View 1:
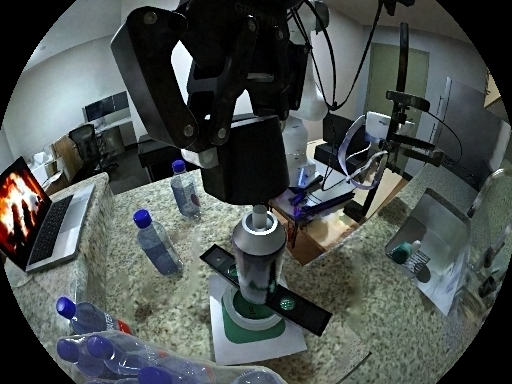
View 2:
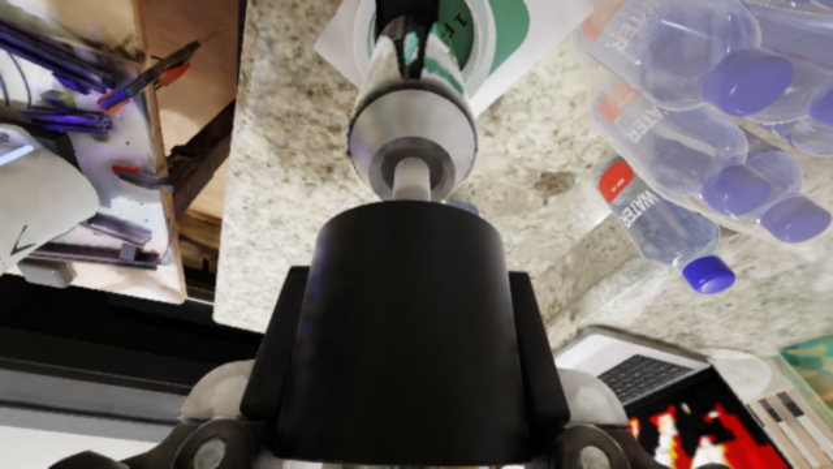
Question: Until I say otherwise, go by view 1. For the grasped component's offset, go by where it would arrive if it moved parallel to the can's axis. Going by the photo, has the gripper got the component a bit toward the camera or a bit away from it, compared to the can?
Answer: A bit away from the camera, 2.8 mm.
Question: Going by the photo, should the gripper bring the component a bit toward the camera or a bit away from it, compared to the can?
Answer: A bit toward the camera, 2.8 mm.
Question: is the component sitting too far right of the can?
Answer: no
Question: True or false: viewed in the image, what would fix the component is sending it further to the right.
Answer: True
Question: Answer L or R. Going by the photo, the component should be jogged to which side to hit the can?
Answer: R
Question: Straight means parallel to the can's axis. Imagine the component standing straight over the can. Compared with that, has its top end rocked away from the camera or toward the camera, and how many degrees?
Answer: Away from the camera, 10 degrees.
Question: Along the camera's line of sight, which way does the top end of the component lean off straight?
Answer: Away from the camera
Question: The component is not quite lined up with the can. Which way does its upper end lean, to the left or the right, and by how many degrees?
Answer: To the left, 12°
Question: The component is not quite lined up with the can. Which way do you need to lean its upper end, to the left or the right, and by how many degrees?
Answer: To the right, 12°
